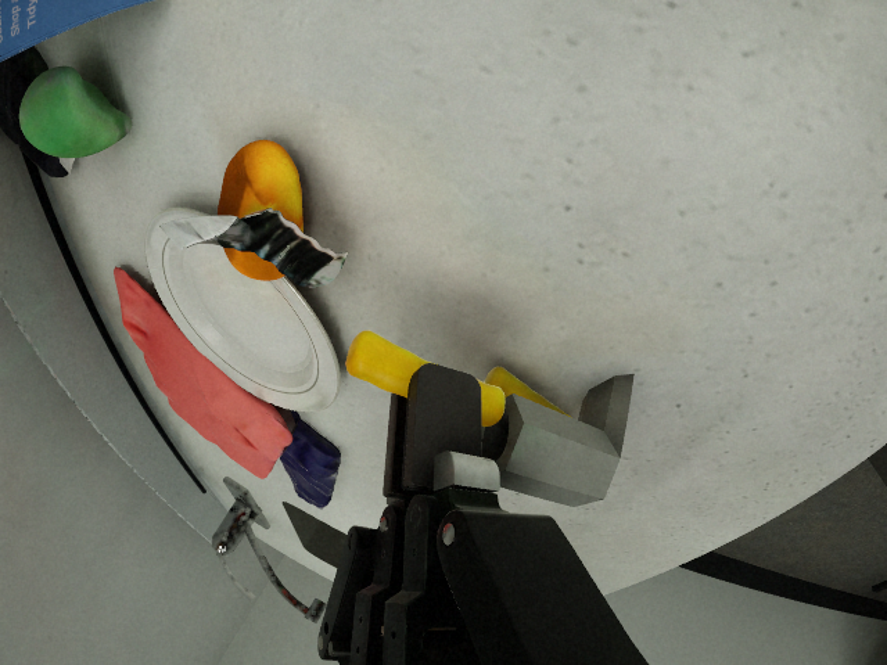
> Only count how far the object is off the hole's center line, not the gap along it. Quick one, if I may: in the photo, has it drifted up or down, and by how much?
Up, 9 mm

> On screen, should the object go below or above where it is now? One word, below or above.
below

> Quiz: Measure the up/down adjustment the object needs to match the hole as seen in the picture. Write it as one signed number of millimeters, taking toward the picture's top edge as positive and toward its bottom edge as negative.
-9 mm
